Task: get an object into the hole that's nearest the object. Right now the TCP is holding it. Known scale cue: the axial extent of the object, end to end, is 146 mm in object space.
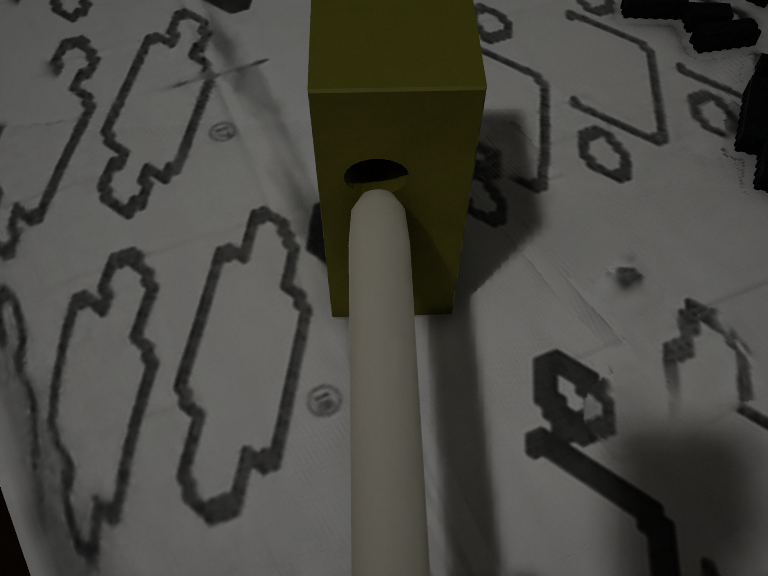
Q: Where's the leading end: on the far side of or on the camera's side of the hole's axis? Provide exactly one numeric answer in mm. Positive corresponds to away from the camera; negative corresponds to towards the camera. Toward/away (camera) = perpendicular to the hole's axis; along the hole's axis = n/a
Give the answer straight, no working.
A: 3.2
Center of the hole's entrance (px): (376, 177)
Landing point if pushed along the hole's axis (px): (377, 187)
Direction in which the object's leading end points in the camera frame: [-0.03, -0.82, 0.57]
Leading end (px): (377, 197)
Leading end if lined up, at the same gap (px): (376, 187)
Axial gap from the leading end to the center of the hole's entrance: 2.8 mm
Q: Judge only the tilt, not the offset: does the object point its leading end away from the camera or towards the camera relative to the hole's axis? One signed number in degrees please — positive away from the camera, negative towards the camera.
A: 0.7
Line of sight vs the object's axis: 48.4 deg
